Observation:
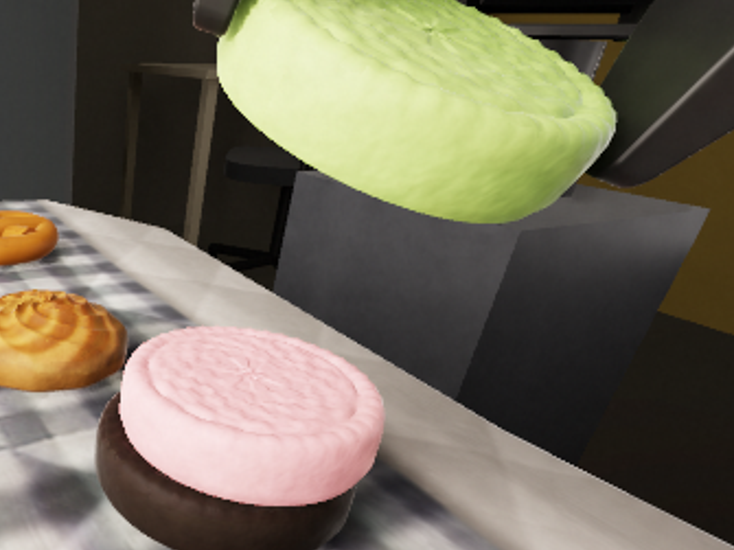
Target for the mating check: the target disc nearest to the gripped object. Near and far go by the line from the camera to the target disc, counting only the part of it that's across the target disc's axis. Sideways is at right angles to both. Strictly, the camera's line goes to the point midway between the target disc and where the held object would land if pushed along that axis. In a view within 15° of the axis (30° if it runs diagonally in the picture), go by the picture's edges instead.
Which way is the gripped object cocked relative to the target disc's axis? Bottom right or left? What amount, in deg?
19° left
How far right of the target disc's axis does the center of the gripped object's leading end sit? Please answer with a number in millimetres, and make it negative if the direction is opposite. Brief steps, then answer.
Bottom at [374, 117], target disc at [250, 373]
Gap along the axis ≈ 38.3 mm
Pushed straight on, it lands at [306, 390]
Its miss has a component of 58.3 px right
Scale that way ≈ 6.97 px/mm
Offset = 58.3 / 6.97 = 8.4 mm
Final answer: 8.4
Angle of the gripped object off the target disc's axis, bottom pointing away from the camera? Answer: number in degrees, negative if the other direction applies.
16
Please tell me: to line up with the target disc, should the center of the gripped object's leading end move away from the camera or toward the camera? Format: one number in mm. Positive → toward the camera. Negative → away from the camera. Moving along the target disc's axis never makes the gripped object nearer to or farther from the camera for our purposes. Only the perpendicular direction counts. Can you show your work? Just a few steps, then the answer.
Bottom at [374, 117], target disc at [250, 373]
Gap along the axis ≈ 38.3 mm
Pushed straight on, it lands at [306, 390]
Its miss has a component of 5.7 px toward the camera
Scale that way ≈ 2.99 px/mm
Offset = 5.7 / 2.99 = 1.9 mm
Final answer: -1.9
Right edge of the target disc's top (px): [386, 401]
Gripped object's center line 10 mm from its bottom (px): [431, 31]
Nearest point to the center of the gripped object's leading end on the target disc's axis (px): [301, 111]
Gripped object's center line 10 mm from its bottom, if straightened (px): [397, 22]
